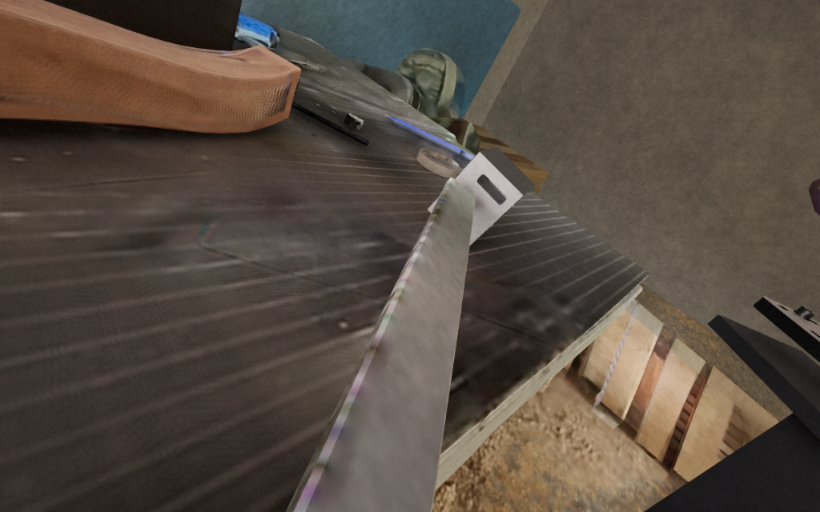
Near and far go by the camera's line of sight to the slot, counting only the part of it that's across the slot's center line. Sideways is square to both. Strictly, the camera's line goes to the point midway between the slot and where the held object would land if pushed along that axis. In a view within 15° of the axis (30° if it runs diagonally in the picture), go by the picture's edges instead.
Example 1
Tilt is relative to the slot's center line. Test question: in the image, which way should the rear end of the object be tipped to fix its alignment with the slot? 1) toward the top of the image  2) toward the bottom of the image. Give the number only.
1
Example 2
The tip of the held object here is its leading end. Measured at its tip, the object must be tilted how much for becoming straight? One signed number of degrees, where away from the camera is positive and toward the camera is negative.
-10°
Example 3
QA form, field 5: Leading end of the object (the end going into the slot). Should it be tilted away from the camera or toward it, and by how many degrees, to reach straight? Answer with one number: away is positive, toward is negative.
-10°
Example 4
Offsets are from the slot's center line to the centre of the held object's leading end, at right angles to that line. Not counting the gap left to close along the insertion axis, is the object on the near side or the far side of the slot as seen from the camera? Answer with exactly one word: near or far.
far
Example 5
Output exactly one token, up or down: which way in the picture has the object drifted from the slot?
up
